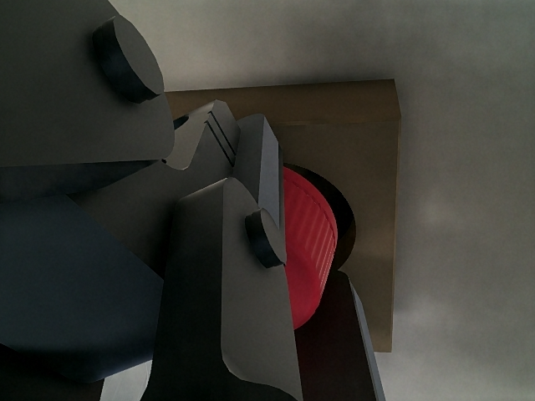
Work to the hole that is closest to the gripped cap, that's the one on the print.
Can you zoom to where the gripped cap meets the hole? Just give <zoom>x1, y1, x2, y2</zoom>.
<zoom>110, 20, 430, 340</zoom>
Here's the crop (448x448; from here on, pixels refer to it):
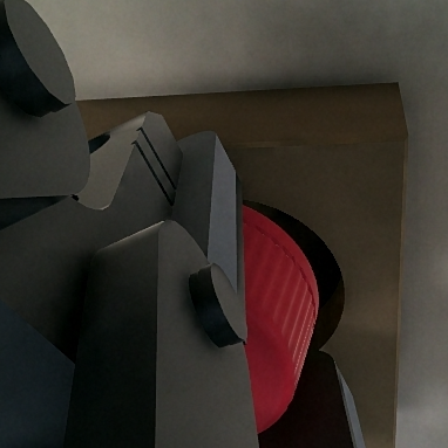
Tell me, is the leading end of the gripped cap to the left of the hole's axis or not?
yes
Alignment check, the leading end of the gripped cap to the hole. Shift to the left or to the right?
right
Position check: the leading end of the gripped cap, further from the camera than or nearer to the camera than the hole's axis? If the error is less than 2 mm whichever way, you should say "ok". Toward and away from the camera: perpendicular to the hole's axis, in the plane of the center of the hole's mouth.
nearer
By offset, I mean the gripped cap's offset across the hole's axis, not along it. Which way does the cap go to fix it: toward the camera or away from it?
Away from the camera, 4.3 mm.
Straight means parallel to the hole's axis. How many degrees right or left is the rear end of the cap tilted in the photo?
7.8° left.
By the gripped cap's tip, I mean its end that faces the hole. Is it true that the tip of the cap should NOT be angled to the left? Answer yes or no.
no
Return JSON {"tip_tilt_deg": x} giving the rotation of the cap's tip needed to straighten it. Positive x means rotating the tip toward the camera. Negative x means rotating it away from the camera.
{"tip_tilt_deg": -1.9}
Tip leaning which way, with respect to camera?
Toward the camera.
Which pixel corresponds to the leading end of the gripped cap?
(210, 287)
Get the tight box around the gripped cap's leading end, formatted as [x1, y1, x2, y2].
[108, 192, 318, 366]
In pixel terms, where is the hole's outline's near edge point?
(250, 200)
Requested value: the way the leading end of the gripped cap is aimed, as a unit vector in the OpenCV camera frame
[0.26, -0.57, 0.78]
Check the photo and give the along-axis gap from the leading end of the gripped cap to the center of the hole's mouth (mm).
4.5
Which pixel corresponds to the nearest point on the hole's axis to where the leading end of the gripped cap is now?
(226, 315)
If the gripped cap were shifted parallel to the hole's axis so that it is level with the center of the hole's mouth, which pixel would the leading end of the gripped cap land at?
(214, 267)
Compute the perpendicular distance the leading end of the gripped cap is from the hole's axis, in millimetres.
5.2
